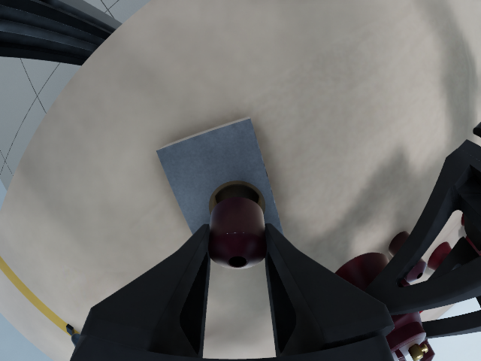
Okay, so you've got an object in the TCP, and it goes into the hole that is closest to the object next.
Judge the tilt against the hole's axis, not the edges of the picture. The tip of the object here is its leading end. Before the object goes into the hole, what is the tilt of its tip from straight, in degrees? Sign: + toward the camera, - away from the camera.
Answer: +13°
